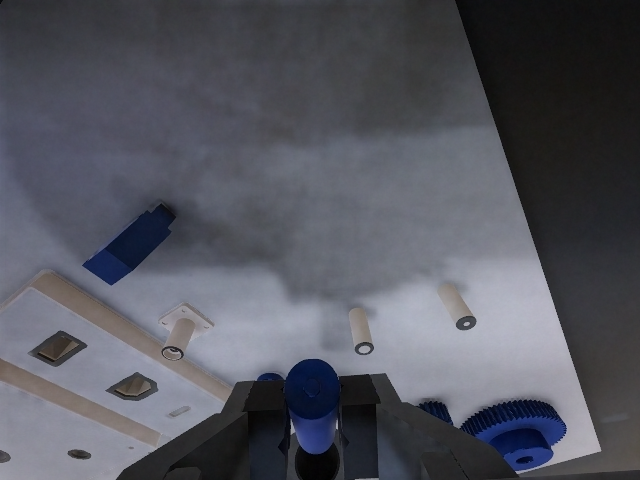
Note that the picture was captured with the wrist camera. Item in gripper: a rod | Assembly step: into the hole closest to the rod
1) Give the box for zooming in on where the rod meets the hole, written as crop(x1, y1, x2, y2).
crop(180, 270, 390, 480)
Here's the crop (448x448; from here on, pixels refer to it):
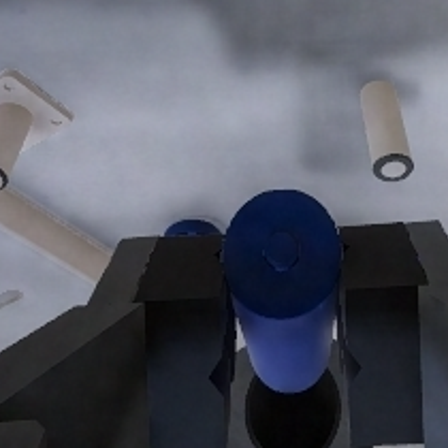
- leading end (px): [290, 342]
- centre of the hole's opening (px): [292, 405]
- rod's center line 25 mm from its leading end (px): [287, 304]
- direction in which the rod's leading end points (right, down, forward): [0.01, 0.70, 0.71]
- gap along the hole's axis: 14.8 mm
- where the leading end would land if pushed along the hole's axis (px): [293, 380]

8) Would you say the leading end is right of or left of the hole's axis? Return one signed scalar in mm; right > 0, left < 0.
+0.5

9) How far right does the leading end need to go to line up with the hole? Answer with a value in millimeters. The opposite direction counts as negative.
-0.5

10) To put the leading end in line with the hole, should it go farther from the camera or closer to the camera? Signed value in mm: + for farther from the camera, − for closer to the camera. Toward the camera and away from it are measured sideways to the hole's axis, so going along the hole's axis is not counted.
-4.0

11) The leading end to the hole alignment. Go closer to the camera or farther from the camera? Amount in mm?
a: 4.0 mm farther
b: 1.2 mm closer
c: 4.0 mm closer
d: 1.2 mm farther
c

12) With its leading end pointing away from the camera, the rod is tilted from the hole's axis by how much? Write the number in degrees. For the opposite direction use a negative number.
+14
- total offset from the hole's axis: 4.0 mm
